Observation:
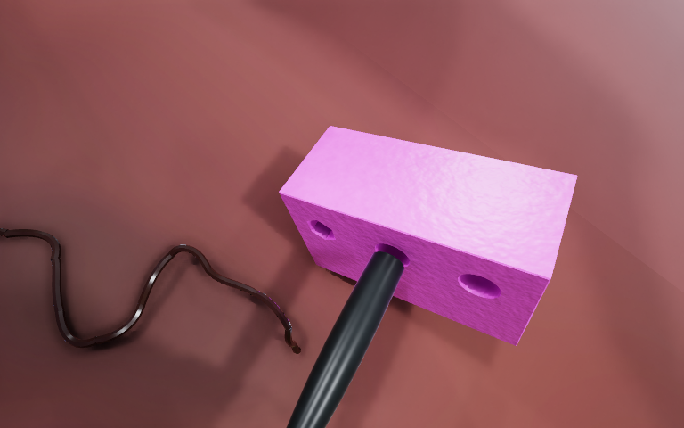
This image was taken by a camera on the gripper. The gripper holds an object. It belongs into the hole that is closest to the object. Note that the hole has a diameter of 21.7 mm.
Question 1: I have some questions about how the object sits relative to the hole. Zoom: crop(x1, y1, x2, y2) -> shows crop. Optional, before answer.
crop(280, 210, 490, 420)
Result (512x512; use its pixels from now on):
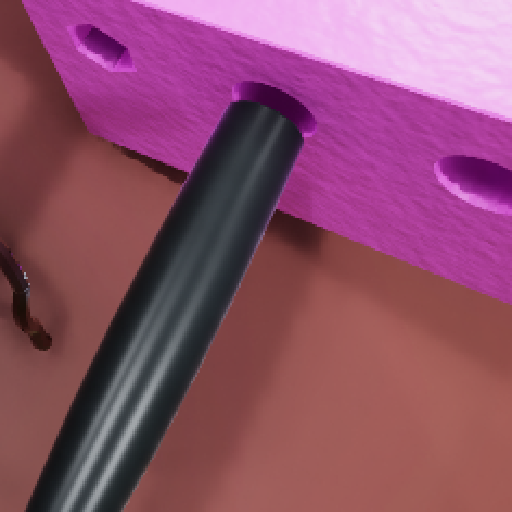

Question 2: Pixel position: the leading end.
(265, 123)

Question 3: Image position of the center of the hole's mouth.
(273, 110)

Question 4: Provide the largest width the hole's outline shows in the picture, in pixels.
95 px

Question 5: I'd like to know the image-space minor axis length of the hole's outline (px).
41 px

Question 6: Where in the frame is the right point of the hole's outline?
(316, 132)

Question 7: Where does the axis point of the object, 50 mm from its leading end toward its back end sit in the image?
(165, 325)

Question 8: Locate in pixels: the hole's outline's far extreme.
(264, 127)

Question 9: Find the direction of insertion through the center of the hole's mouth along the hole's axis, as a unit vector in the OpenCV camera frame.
[0.48, -0.75, 0.46]

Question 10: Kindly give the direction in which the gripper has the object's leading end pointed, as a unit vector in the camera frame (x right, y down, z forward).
[0.47, -0.76, 0.45]

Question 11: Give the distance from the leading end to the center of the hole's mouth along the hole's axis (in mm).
4.9 mm

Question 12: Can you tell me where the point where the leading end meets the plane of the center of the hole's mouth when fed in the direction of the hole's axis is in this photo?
(274, 106)

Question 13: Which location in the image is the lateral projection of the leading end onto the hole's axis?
(264, 127)

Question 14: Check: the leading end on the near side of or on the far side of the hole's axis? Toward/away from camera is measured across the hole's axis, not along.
near side

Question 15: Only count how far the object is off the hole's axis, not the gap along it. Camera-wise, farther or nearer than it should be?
Nearer

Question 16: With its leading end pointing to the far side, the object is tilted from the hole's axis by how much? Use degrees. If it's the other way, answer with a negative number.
-1

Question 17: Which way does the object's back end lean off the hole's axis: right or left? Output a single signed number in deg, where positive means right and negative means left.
+1
